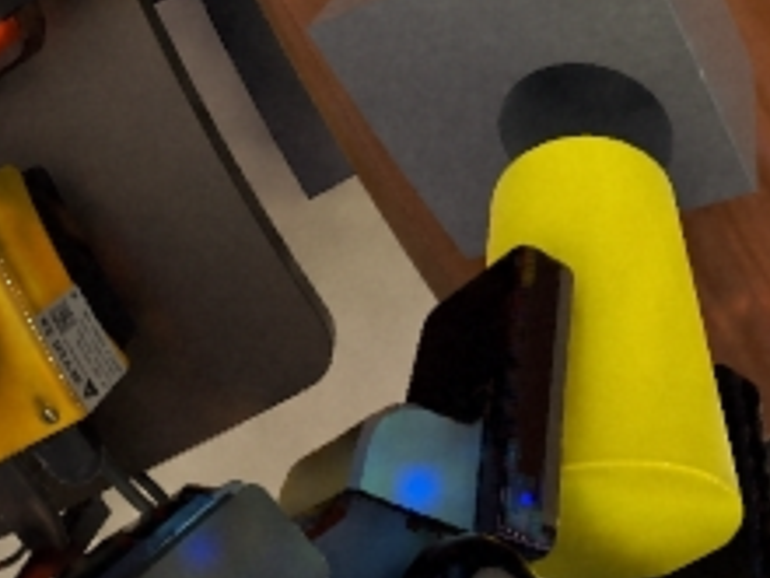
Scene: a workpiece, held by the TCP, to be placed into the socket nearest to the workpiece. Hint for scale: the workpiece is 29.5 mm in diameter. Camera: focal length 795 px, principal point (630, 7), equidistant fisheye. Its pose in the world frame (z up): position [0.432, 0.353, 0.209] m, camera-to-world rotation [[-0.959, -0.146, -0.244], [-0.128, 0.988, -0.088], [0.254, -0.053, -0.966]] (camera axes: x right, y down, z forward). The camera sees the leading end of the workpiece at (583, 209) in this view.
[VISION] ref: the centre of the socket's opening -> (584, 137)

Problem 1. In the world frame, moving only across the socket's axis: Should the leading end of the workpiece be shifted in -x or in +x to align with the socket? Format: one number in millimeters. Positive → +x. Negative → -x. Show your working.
Move right ≈ -2.6 mm, along [-0.97, 0.11, 0.23]
Move away from the camera ≈ -0.1 mm, along [-0.05, 0.81, -0.58]
x: -2.6 × -0.97 + -0.1 × -0.05 = 2.5 mm
=> 2.5
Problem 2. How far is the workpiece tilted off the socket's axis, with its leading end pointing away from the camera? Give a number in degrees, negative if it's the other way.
7
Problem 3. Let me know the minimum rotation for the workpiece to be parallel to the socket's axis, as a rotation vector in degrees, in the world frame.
[-8, 9, -4]
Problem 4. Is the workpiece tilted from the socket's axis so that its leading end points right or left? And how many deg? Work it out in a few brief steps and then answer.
Leading end at (583, 209)
50 mm back along its center line: (603, 474)
If it were straight, that would be at (519, 488)
The difference has a component of 75.7 px right
At about 8.6 px/mm, that's 75.7 / 8.6 = 8.8 mm
Its tail end leans asin(8.8 / 50) = 10° that way, so its leading end points left
=> left, 10°
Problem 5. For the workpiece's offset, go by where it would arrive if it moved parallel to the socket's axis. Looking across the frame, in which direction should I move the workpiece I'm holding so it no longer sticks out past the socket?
To the left.
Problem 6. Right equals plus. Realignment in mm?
-2.6 mm
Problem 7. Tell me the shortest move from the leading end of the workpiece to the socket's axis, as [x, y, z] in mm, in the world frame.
[2.5, -0.4, -0.5]
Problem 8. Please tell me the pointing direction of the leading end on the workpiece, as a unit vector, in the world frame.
[-0.08, -0.47, -0.88]
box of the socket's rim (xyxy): [498, 63, 673, 201]
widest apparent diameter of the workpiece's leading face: 182 px
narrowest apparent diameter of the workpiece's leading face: 140 px
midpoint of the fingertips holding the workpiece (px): (595, 350)
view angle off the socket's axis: 40°
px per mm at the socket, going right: 5.6
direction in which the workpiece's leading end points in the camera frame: [-0.09, -0.41, 0.91]
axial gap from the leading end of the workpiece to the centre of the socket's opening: 18.0 mm
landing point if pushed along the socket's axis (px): (598, 140)
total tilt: 13°
